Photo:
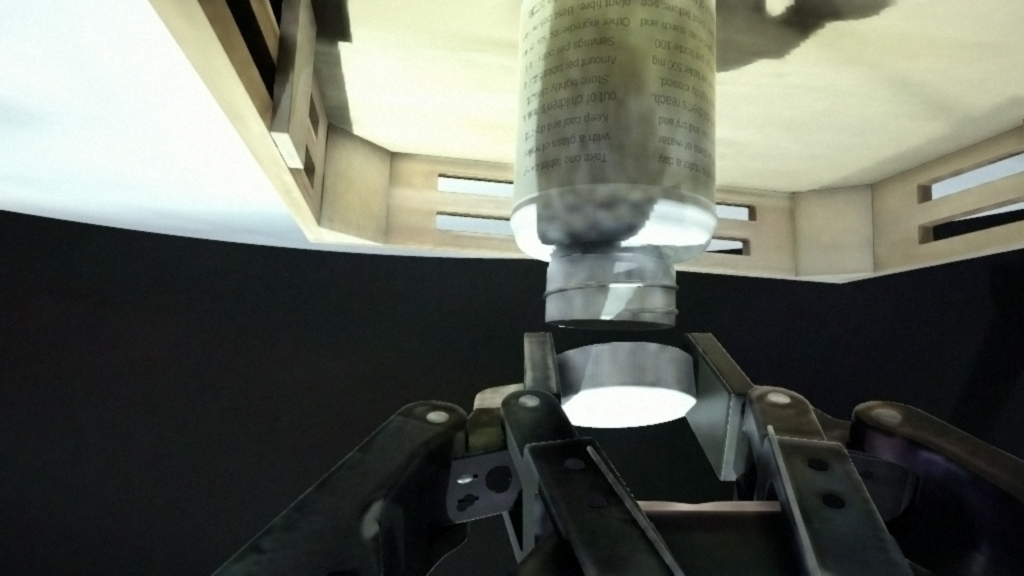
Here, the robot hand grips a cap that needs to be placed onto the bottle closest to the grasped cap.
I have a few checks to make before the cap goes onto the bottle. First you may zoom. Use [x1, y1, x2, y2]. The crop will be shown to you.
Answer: [430, 230, 730, 530]
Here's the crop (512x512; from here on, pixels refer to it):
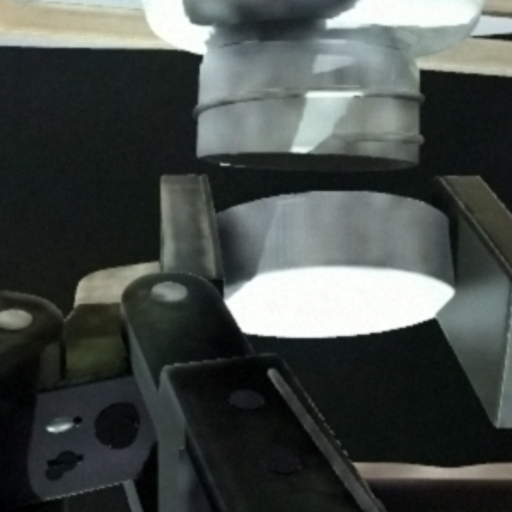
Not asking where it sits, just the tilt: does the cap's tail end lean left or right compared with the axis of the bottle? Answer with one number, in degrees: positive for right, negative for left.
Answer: 5
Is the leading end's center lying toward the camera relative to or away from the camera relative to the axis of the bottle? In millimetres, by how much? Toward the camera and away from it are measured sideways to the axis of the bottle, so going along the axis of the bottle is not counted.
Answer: Can't tell exactly from this view: probably between 6.0 mm toward and 8.0 mm away. A closer look or another angle would help.
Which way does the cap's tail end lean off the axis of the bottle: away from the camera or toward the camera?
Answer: toward
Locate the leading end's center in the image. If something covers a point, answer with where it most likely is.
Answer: (319, 236)
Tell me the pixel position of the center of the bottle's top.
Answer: (306, 162)
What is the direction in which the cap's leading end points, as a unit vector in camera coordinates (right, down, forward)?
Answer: [0.00, -0.90, 0.44]
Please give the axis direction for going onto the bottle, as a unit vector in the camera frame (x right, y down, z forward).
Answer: [0.04, -0.99, 0.14]
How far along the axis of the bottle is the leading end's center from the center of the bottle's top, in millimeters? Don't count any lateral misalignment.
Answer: 11.6 mm
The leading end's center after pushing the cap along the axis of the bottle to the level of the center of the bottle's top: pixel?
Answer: (320, 162)
